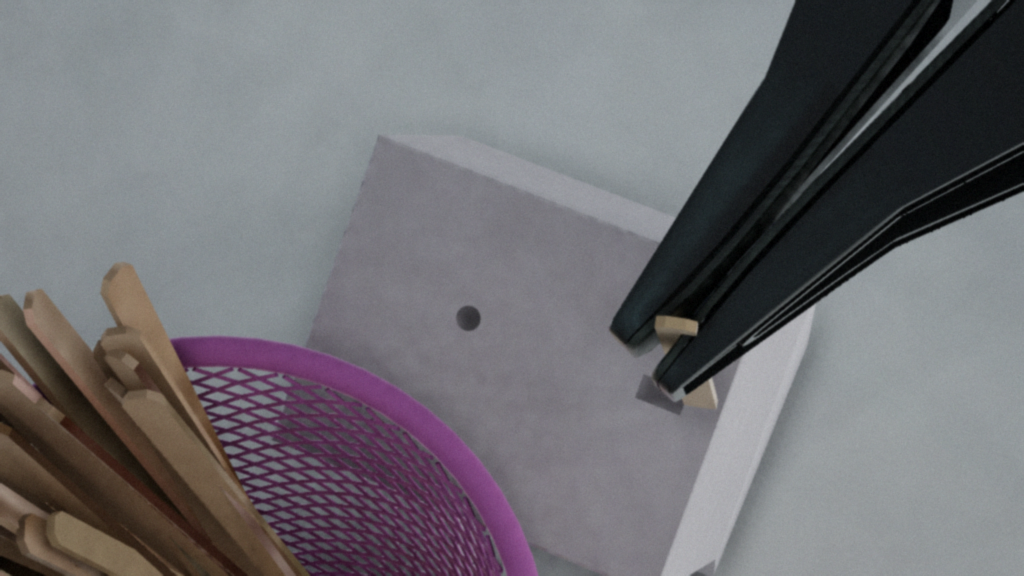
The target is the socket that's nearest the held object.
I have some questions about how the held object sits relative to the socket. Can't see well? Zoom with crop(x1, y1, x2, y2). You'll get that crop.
crop(550, 280, 790, 520)
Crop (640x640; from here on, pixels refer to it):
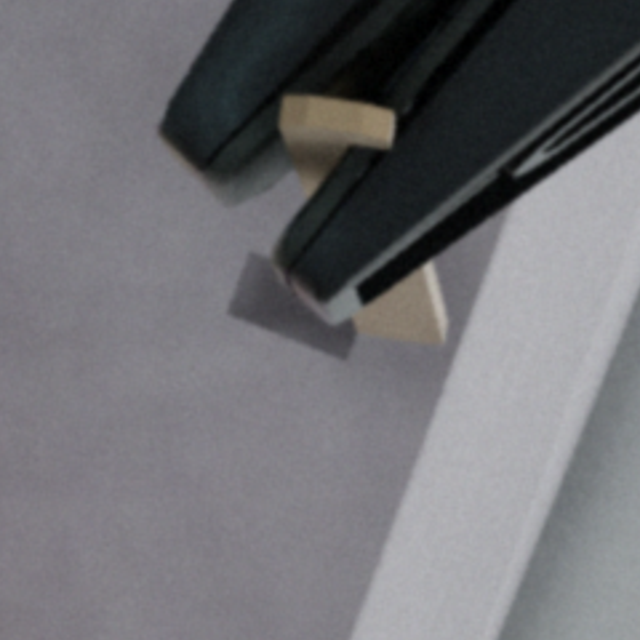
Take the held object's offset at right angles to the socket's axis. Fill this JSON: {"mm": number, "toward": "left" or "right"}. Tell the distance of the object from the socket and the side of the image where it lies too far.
{"mm": 7, "toward": "right"}
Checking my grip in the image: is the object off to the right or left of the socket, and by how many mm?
Right, 7 mm
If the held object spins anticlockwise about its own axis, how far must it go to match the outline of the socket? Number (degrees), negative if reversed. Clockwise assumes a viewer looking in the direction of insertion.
-13
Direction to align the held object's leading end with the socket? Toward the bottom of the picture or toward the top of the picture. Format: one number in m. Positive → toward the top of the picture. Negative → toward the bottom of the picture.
0.001
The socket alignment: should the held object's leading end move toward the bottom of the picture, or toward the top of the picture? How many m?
0.001 m up
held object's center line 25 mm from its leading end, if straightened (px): [309, 363]
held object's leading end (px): [403, 328]
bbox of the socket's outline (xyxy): [226, 250, 370, 361]
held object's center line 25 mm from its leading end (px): [390, 287]
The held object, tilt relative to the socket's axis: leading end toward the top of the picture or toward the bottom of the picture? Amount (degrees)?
9 degrees down
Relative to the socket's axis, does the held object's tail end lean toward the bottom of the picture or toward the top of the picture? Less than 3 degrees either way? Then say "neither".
up
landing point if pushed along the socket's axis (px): [423, 320]
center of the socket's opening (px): [298, 305]
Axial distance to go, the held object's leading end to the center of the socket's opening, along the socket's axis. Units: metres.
Unclear when looking along the axis: probably 0.000 to 0.032 m. A side view would settle it.
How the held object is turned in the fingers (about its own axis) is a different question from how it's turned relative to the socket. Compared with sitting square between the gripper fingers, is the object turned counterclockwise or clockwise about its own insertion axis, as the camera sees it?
Counterclockwise
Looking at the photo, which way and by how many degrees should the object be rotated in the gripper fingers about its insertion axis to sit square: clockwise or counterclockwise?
clockwise, 35°
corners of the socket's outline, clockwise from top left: [249, 250], [370, 297], [346, 361], [226, 313]
